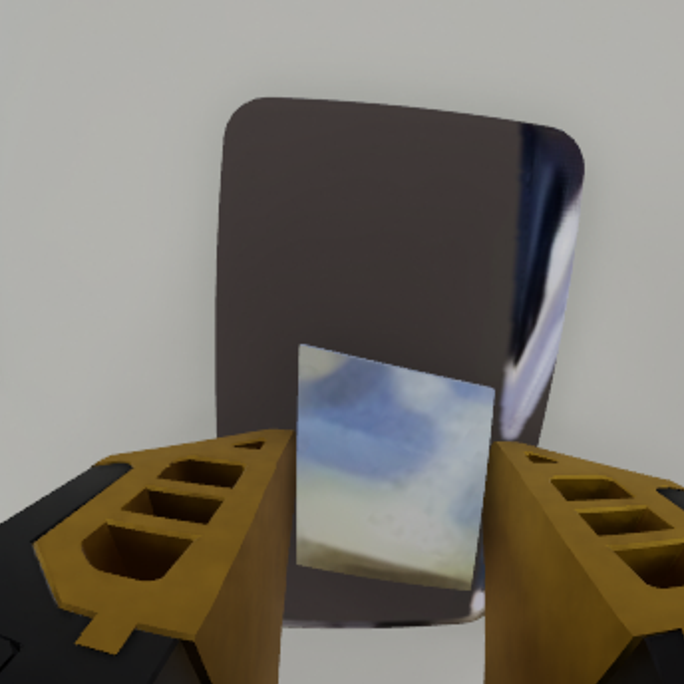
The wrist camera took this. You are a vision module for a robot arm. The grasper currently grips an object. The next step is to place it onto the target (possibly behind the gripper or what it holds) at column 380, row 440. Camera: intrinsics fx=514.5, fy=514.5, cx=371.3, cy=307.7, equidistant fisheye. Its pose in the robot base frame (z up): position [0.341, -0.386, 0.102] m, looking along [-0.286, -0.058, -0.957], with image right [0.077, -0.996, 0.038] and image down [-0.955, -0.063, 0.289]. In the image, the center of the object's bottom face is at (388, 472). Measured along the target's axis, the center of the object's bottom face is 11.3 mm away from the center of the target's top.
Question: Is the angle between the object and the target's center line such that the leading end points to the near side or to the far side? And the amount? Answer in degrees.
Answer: 19 deg to the far side
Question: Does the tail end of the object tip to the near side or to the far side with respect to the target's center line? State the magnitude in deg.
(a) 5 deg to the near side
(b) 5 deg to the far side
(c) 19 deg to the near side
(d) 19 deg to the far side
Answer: c
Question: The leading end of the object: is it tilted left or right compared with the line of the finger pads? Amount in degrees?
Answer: 0 deg
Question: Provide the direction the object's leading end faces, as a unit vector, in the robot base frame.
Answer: [-0.32, -0.06, -0.95]
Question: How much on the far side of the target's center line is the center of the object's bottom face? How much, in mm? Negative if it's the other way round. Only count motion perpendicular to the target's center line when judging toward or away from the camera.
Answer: 0.6
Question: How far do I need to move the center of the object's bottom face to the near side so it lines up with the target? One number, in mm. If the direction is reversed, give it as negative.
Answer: 0.6
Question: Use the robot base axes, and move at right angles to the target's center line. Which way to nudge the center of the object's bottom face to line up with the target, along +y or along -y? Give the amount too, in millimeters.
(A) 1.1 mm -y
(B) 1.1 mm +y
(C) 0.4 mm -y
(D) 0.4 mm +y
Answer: B
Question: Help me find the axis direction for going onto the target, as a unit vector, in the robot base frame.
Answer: [0.00, 0.00, -1.00]
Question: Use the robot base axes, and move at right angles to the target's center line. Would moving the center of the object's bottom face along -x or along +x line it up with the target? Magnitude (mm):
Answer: 0.5 mm +x
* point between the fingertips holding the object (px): (393, 455)
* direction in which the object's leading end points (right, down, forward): [0.00, 0.03, 1.00]
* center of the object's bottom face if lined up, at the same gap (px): (383, 470)
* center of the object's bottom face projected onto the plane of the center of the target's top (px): (385, 442)
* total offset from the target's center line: 1.2 mm
